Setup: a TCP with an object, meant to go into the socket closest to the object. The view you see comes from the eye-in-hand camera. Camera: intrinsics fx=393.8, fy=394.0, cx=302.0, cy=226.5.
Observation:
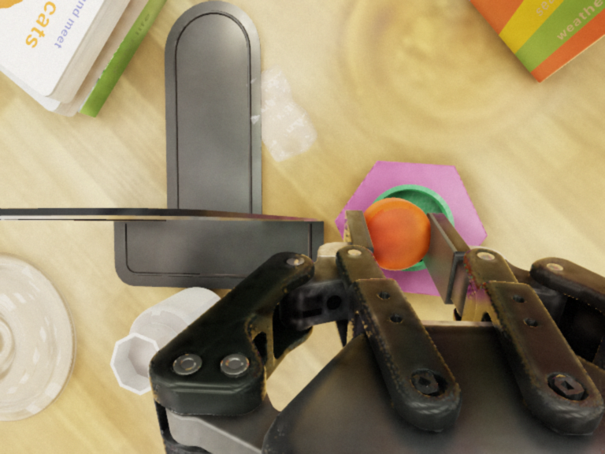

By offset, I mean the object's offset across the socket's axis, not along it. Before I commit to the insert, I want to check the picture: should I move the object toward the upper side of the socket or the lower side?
Move it toward the upper side in the picture.
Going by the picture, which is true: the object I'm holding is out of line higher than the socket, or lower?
lower
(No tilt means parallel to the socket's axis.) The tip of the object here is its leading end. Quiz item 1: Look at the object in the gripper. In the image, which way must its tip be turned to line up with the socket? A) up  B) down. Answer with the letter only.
B
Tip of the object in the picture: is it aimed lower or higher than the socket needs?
higher
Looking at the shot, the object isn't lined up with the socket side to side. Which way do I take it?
Right
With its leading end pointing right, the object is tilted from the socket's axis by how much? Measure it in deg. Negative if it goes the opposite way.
-10
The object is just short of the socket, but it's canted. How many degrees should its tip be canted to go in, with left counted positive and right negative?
-10°
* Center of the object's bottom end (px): (391, 230)
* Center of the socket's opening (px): (408, 228)
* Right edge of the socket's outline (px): (449, 228)
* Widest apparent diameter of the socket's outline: 80 px
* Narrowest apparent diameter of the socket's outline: 77 px
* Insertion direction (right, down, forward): [0.17, -0.04, 0.98]
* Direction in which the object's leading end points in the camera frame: [0.00, -0.22, 0.98]
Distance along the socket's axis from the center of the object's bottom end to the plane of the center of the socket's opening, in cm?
Unclear from nearly end-on: about 0 to 1.4 cm. A look from the side would settle it.
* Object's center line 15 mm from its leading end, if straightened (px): (393, 232)
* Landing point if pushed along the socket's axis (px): (390, 230)
